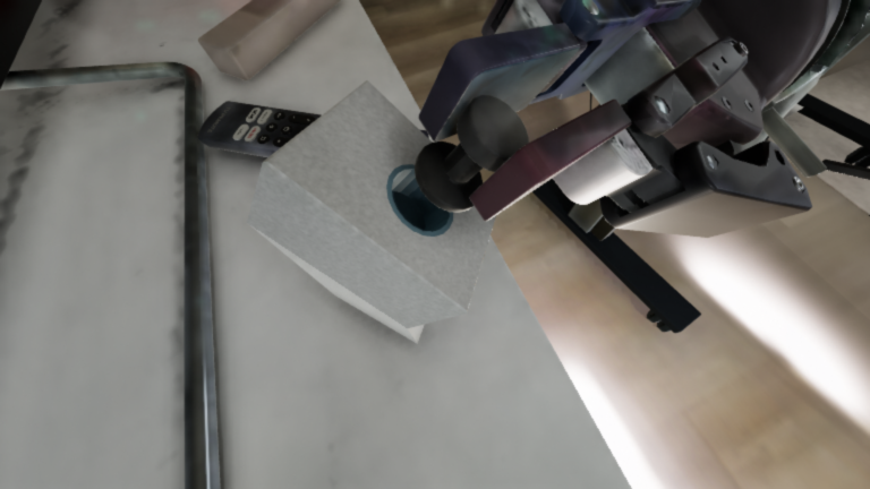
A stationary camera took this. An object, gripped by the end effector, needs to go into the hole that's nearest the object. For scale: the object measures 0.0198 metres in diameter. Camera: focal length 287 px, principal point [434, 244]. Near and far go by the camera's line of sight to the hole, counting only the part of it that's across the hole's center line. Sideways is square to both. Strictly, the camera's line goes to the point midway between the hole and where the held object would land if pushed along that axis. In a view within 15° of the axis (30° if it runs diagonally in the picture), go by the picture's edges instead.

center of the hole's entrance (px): [422, 199]
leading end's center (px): [447, 179]
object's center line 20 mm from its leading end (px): [495, 132]
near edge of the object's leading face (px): [424, 198]
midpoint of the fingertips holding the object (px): [471, 143]
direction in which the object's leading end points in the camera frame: [-0.47, 0.31, 0.82]
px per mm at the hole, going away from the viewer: 2.3
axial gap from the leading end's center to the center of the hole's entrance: 12.1 mm
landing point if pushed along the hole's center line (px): [421, 200]
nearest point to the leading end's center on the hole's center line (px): [447, 178]
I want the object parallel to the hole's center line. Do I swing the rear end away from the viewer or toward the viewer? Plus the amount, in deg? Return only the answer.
away, 8°
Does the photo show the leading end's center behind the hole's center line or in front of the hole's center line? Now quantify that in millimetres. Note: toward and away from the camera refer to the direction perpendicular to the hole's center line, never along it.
in front, 0.5 mm
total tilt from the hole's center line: 9°
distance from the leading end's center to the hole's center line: 0.5 mm
